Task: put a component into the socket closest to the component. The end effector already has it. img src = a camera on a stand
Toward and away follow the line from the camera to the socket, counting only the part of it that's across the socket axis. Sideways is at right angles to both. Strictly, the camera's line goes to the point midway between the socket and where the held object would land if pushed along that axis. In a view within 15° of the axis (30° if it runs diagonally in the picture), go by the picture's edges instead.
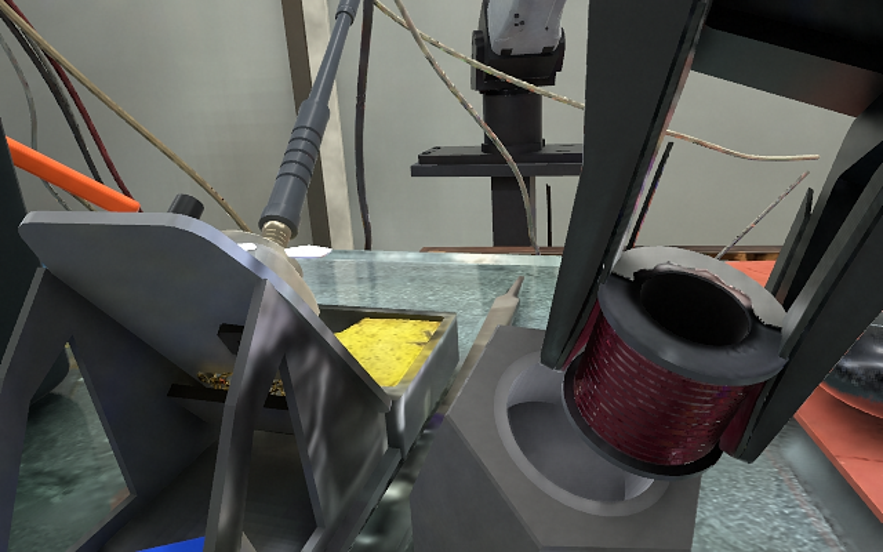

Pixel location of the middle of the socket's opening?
(584,424)
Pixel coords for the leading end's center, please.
(641,408)
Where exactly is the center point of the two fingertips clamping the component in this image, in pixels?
(648,399)
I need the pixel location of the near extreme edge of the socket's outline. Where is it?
(542,475)
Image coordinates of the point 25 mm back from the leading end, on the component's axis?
(692,310)
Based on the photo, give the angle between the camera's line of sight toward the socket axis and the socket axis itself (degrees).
42°
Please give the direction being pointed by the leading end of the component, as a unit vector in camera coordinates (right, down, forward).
[-0.12, 0.76, 0.63]
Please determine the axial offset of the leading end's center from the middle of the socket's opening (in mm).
9.4 mm
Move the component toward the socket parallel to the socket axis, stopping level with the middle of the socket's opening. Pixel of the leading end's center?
(619,434)
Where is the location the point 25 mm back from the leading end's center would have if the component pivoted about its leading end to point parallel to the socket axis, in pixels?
(714,319)
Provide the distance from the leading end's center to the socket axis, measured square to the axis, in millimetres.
7.4 mm
